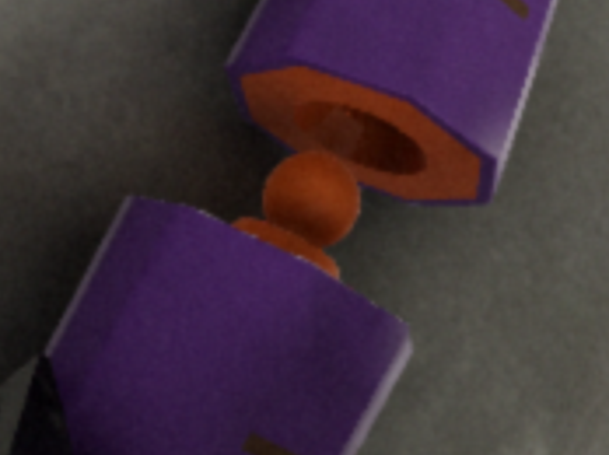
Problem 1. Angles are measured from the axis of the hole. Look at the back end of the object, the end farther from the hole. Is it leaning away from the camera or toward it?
Away

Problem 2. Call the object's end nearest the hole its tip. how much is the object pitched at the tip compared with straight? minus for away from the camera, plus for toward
+4°

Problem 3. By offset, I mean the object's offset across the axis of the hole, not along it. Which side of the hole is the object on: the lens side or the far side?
the lens side

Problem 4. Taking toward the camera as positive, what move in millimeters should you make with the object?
-4.9 mm

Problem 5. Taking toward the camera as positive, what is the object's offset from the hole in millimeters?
4.9 mm

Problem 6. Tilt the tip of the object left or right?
Left

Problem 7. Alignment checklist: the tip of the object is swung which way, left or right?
right

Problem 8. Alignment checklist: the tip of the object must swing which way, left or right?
left

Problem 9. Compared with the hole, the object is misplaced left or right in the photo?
Left

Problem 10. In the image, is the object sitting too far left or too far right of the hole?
Left

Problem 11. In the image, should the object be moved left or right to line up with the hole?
Right
